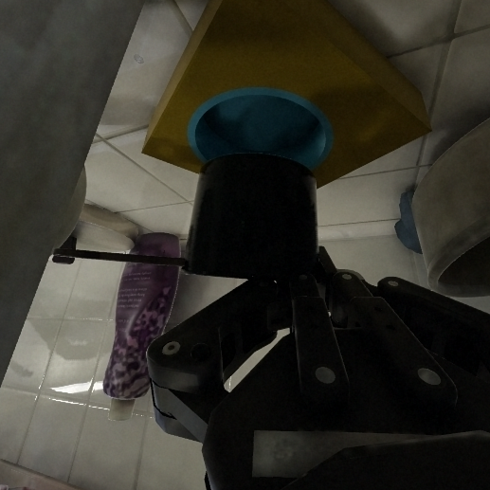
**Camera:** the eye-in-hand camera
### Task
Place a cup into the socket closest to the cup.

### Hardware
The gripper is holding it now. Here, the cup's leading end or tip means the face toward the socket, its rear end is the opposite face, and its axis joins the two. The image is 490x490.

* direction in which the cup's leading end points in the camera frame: [0.07, -0.97, 0.23]
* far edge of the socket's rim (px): (258, 179)
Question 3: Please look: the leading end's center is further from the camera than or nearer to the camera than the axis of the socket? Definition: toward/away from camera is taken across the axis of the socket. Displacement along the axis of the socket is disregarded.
further
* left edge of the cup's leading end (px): (202, 171)
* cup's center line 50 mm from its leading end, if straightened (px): (253, 254)
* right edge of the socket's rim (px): (323, 149)
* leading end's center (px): (257, 175)
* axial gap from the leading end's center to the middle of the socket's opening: 11.7 mm
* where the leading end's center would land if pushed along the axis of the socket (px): (258, 159)
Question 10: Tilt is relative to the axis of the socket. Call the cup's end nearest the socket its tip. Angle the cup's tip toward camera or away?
away
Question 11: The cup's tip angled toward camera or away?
toward
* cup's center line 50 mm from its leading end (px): (252, 257)
